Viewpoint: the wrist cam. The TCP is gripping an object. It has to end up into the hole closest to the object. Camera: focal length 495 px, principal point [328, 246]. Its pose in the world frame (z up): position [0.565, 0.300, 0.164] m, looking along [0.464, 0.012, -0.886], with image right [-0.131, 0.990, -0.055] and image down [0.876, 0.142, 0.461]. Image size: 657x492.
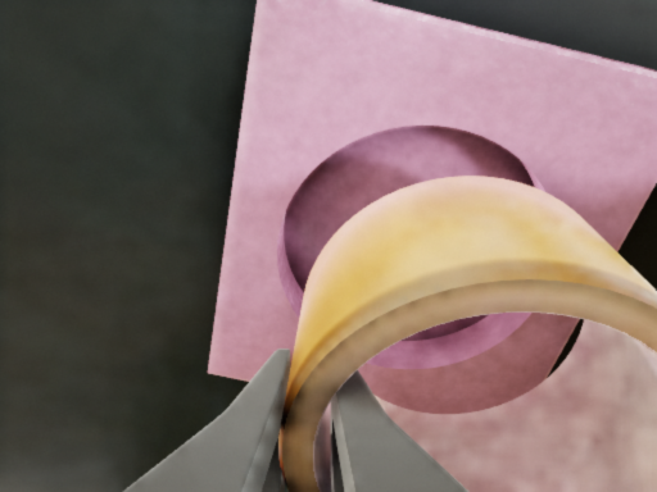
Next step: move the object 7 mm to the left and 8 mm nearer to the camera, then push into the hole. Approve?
Yes. It's already straight, so go ahead.
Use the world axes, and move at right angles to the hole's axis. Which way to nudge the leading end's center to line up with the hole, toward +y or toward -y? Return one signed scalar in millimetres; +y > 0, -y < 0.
-10
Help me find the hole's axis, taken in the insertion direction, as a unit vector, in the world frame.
[0.00, 0.00, -1.00]
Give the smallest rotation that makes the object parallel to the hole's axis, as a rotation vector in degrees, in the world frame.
[0, 1, 0]
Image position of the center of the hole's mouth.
[414, 263]
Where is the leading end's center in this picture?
[453, 319]
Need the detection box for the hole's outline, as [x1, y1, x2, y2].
[277, 125, 557, 369]
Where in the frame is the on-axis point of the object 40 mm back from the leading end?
[487, 434]
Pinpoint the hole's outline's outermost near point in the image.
[380, 131]
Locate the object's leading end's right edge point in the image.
[613, 286]
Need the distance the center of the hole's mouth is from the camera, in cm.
15.5 cm
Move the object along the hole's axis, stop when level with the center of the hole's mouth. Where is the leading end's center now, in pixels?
[442, 280]
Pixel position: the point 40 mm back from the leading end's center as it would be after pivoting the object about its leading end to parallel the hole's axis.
[486, 436]
